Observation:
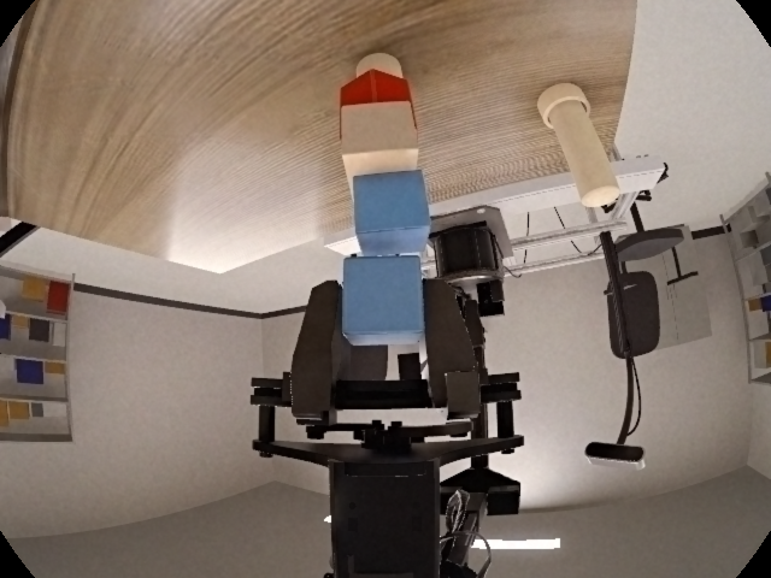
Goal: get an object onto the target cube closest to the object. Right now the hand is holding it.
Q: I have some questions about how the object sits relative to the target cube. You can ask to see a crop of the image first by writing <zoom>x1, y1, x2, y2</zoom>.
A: <zoom>250, 180, 460, 390</zoom>
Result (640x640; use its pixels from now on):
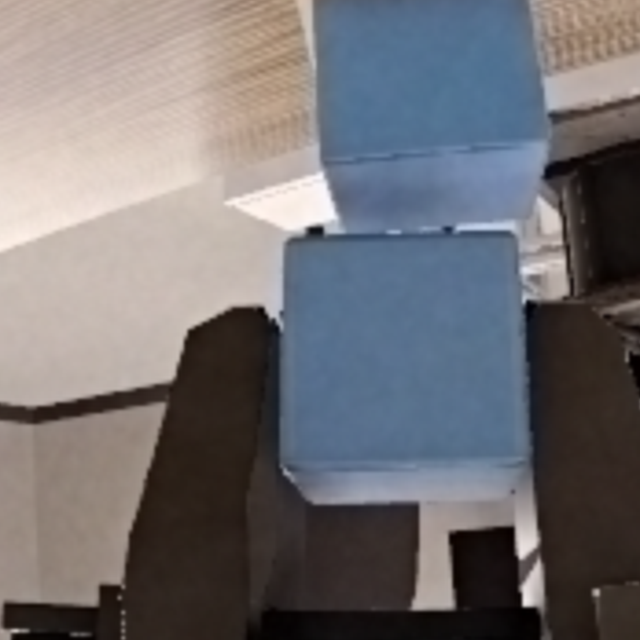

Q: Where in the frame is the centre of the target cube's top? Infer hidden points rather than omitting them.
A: (436, 194)

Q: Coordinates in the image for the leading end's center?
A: (401, 274)

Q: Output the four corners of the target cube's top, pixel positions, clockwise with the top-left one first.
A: (315, 163), (554, 143), (534, 221), (341, 238)

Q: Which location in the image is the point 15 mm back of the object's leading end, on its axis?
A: (403, 381)

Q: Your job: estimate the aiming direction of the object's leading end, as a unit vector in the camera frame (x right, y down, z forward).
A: [-0.02, -0.95, 0.30]

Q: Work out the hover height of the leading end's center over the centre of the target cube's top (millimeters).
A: 11

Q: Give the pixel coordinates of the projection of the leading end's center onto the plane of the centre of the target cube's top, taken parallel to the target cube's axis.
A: (395, 197)

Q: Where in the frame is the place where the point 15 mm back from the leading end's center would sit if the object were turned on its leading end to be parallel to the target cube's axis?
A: (410, 383)

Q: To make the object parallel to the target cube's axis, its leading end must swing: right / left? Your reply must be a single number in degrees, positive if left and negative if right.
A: +3

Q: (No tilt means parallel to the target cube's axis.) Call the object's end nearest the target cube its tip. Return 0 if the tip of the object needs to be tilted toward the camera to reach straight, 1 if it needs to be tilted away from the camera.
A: 0

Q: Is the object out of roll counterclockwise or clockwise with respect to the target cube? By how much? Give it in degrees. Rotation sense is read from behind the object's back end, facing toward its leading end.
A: 2 deg clockwise
